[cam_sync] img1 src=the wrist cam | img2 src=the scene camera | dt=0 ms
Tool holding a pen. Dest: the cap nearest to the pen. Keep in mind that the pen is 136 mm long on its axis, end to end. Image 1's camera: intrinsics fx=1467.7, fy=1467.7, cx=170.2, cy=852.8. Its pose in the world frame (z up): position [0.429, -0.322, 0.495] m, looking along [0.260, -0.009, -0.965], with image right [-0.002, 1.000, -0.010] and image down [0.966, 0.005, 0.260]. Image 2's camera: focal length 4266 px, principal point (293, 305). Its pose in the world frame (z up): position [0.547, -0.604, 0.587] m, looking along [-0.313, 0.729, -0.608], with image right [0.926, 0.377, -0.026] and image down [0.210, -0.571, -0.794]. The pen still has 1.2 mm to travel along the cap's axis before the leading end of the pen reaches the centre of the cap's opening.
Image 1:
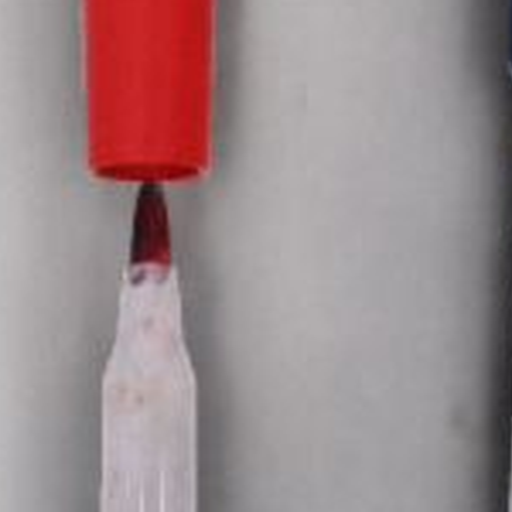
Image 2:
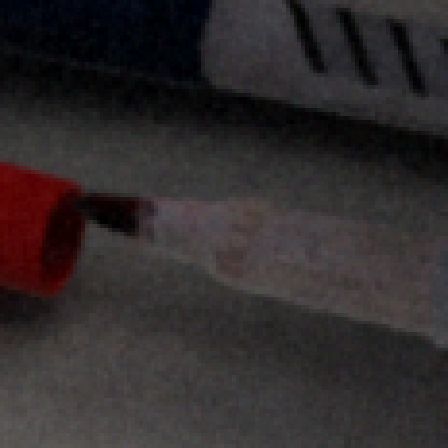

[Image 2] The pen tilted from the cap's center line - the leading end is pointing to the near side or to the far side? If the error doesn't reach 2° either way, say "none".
none
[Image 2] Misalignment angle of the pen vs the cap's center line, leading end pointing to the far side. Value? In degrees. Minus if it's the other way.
1.4
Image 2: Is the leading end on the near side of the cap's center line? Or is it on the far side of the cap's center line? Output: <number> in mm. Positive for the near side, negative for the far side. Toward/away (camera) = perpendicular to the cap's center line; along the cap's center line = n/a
2
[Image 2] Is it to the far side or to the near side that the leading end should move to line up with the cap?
far side
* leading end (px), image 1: (151, 180)
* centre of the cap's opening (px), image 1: (148, 172)
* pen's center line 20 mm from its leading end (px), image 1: (149, 425)
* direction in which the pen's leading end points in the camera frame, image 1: [0.01, -0.96, -0.26]
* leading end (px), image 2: (74, 203)
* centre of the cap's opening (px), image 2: (63, 239)
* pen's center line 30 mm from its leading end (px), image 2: (382, 274)
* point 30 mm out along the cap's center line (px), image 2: (369, 316)
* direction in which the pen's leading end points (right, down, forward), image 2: [-0.92, -0.22, 0.32]
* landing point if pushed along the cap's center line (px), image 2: (63, 200)
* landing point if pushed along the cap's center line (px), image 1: (151, 165)
